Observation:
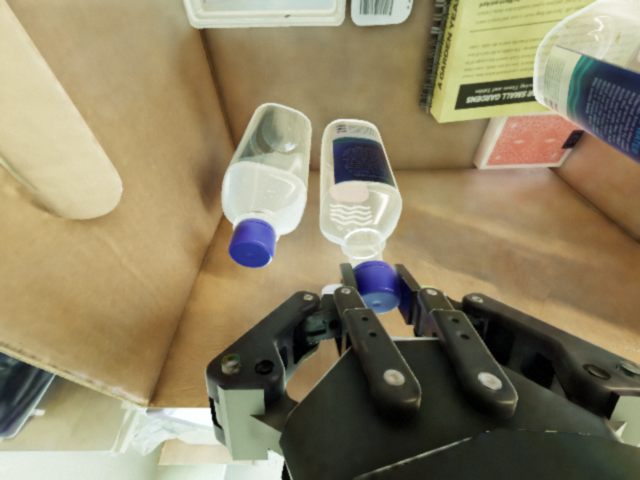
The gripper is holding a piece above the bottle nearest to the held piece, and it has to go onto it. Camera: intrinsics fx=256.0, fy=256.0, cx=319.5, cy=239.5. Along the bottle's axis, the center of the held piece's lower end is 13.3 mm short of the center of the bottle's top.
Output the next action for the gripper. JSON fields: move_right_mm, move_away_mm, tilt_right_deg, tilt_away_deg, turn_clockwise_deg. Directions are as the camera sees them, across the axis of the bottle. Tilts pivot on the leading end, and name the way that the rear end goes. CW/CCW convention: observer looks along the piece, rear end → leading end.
{"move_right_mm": -2.8, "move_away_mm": 6.7, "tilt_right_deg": 0, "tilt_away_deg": 1, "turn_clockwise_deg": 0}

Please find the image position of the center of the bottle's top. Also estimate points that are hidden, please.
(366, 264)

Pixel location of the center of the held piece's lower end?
(371, 273)

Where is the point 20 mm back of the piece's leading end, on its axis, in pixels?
(376, 301)

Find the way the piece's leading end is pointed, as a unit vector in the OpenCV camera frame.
[0.02, -0.71, 0.70]

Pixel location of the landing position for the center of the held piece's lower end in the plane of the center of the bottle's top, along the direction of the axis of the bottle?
(369, 257)

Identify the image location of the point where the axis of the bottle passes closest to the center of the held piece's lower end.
(368, 280)
